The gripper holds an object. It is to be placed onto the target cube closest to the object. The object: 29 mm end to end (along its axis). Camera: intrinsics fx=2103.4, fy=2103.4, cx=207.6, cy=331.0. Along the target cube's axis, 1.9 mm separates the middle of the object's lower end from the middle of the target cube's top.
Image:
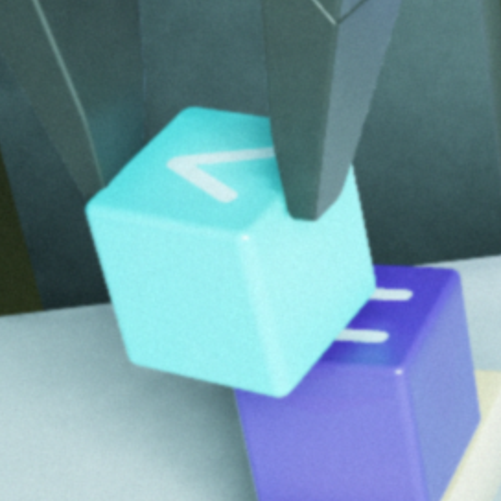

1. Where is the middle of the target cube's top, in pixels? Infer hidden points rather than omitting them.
(343, 310)
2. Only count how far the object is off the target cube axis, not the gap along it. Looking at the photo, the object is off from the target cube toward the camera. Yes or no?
Yes
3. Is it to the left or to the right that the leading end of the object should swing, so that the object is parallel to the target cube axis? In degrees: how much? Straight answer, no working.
2 degrees left
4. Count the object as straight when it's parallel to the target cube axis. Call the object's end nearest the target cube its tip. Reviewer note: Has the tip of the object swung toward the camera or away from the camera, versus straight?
The tip has swung 4° away from the camera.
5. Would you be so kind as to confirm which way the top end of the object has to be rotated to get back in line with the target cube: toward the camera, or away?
Away
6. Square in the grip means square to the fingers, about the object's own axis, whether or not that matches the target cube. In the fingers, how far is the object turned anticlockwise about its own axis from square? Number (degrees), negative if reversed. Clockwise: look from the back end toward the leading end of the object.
-8
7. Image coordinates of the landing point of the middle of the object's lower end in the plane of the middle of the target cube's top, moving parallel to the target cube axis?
(256, 337)
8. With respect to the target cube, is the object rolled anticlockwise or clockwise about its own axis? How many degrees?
11 degrees clockwise
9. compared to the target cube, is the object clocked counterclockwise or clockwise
clockwise
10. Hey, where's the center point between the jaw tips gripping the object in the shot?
(225, 199)
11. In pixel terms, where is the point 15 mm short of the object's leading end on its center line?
(234, 247)
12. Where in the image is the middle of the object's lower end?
(254, 327)
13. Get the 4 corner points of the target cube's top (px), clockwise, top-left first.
(289, 256), (463, 265), (404, 370), (220, 357)
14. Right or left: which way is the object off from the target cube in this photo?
It's off to the left.
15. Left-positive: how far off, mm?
14.0 mm
